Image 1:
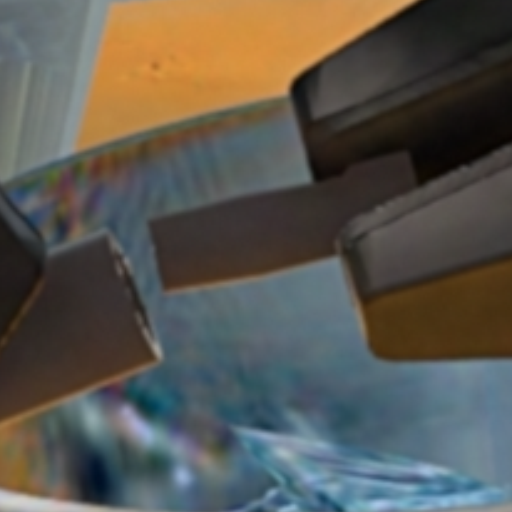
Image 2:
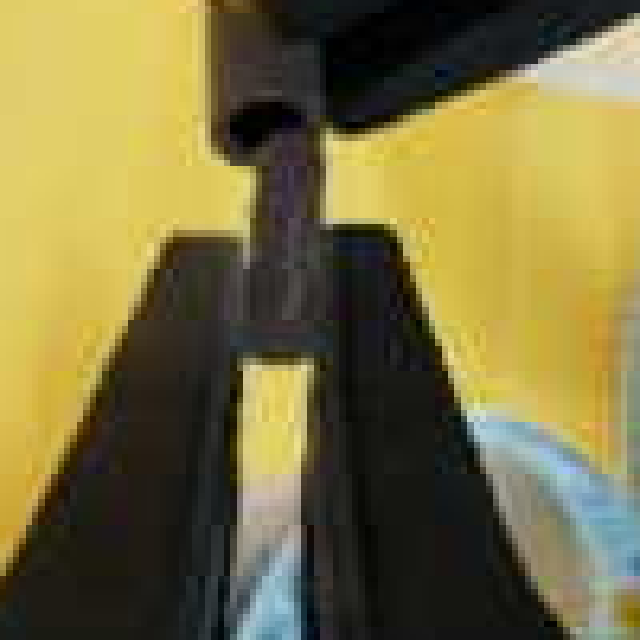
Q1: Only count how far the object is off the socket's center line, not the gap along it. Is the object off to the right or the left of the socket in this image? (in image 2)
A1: The right

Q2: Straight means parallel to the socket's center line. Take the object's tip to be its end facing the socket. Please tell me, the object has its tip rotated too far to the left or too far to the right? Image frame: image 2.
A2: Too far to the right.

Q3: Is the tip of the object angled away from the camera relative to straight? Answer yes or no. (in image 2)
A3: no

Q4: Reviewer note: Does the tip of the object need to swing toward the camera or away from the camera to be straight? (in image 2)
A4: The tip needs to swing 8° away from the camera.

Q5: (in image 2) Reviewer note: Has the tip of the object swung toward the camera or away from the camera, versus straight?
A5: The tip has swung 8° toward the camera.
